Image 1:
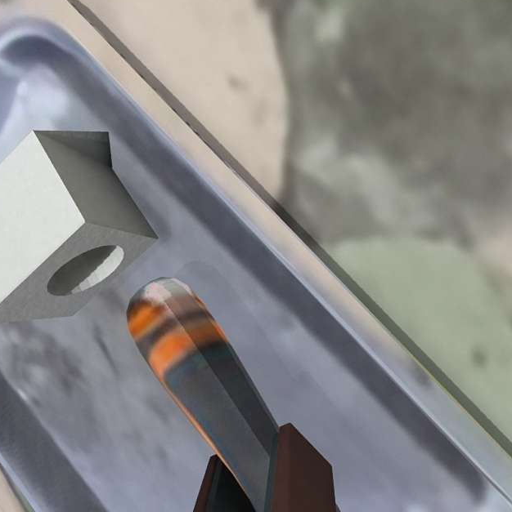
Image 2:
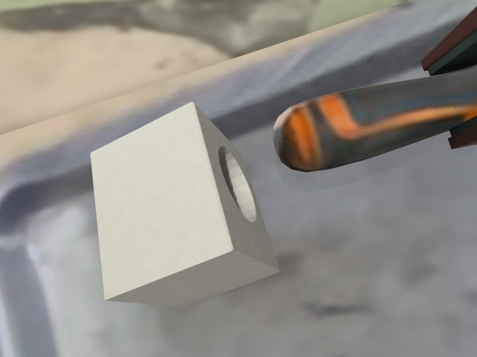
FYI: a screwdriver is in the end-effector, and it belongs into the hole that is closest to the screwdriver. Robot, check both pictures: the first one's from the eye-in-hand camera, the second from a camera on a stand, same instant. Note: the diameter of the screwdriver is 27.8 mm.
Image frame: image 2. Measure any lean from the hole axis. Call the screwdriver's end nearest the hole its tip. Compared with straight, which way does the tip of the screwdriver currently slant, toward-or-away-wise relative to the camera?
Toward the camera

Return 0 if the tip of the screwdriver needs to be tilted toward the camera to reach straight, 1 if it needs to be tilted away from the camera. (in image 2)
1

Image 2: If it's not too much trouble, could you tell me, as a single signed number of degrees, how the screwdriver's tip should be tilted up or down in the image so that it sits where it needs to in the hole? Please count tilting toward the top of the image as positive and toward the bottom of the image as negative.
-10°

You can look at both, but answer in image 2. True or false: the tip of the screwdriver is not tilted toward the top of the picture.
False

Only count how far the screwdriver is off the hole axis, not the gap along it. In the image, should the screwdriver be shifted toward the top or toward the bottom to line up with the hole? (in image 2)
Toward the bottom

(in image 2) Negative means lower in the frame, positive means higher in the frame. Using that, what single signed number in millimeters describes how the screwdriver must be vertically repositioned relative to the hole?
-7.6 mm

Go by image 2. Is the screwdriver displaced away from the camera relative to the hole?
Yes

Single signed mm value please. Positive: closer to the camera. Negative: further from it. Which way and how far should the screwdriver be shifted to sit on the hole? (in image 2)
12.8
